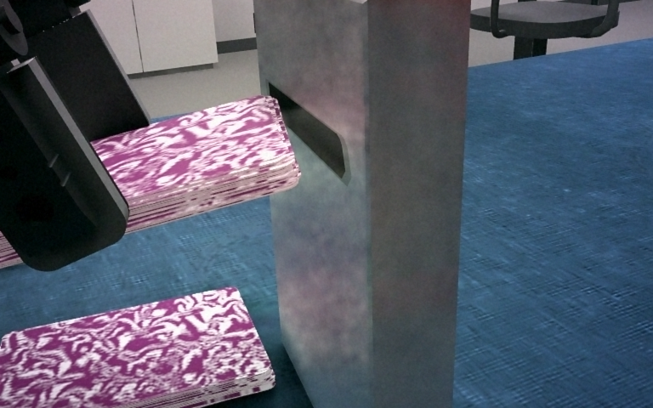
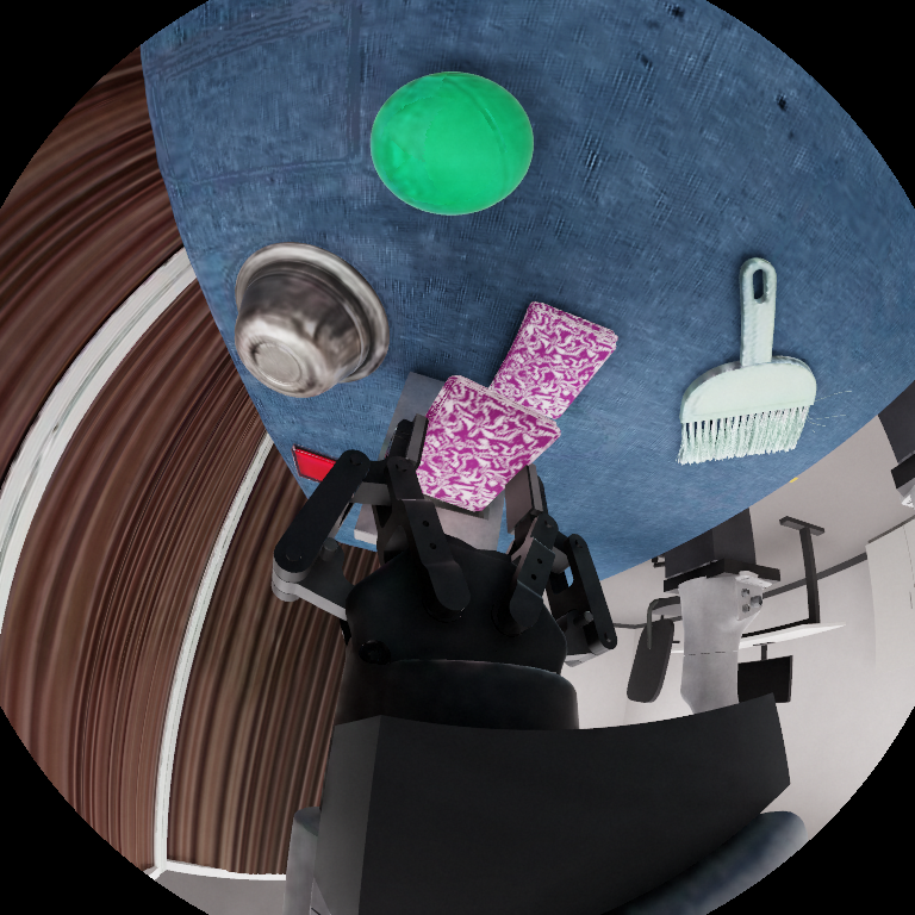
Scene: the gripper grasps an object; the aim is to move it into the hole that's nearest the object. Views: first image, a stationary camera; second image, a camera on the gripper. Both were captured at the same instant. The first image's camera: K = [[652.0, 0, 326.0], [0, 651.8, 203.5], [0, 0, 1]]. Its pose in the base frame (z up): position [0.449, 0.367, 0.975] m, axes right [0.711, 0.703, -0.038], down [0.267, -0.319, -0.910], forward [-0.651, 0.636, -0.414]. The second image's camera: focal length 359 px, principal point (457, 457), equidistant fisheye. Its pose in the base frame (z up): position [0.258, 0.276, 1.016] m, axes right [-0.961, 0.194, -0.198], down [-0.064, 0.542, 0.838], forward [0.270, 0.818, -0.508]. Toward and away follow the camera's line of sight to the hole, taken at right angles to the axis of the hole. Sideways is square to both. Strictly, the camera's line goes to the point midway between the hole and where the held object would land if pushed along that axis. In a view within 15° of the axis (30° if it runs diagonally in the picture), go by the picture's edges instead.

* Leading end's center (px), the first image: (288, 131)
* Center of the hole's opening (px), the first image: (300, 122)
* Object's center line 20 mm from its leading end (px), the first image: (210, 152)
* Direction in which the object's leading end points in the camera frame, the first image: [0.96, -0.26, 0.05]
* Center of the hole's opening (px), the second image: (437, 500)
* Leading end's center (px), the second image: (434, 494)
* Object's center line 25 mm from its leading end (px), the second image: (451, 474)
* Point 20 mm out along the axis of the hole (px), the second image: (444, 488)
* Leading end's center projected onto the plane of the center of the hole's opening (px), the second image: (433, 497)
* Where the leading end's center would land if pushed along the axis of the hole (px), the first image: (304, 129)
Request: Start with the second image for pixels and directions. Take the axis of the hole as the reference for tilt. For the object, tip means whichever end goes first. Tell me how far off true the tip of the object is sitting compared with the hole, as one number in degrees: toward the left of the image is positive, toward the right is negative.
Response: 6.9°
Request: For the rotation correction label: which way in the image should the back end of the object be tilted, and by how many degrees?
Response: Left, 6.9°
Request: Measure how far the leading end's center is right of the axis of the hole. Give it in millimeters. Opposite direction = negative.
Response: -3.2
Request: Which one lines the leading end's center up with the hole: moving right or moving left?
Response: Right
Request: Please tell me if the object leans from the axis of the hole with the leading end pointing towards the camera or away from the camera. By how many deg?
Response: 12.6° towards
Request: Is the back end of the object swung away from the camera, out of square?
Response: Yes
